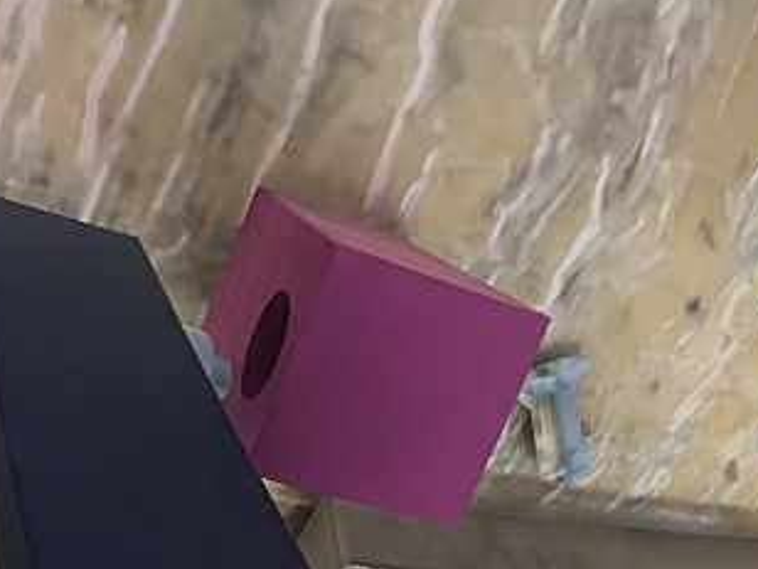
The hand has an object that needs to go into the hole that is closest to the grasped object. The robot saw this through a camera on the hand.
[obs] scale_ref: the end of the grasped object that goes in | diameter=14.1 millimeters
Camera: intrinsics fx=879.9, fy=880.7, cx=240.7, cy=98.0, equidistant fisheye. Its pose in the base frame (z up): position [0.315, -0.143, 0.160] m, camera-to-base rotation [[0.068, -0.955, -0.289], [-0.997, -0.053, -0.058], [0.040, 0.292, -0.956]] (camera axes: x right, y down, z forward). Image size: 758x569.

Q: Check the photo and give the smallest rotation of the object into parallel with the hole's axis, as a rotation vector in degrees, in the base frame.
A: [-7, 2, 3]

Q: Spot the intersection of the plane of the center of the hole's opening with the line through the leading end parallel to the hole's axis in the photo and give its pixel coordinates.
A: (244, 394)

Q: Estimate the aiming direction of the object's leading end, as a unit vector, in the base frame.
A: [-0.38, -0.92, -0.13]

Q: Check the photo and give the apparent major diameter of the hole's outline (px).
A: 118 px

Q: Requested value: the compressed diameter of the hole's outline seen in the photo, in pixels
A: 32 px

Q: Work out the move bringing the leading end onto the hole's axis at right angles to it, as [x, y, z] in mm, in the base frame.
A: [7.1, -2.5, -2.7]

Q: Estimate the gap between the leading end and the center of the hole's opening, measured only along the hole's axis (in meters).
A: 0.004 m

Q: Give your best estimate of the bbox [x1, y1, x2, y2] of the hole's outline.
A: [240, 290, 289, 402]

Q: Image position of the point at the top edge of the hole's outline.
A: (283, 289)

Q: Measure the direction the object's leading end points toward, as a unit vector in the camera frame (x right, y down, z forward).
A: [0.88, 0.38, 0.28]

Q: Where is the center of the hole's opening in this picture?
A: (264, 345)

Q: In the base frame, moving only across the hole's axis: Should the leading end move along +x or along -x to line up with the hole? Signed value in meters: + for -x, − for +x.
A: -0.007

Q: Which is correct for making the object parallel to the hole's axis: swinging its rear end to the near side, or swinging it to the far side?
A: Far side

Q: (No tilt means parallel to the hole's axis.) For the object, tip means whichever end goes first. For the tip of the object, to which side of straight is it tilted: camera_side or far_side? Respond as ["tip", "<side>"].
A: ["tip", "far_side"]

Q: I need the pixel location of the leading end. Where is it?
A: (220, 386)

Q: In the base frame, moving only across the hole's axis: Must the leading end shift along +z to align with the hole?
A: No

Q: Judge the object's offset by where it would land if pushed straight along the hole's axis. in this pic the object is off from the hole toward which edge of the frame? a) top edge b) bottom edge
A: b

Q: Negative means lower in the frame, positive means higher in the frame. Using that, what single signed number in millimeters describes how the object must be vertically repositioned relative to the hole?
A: +8 mm
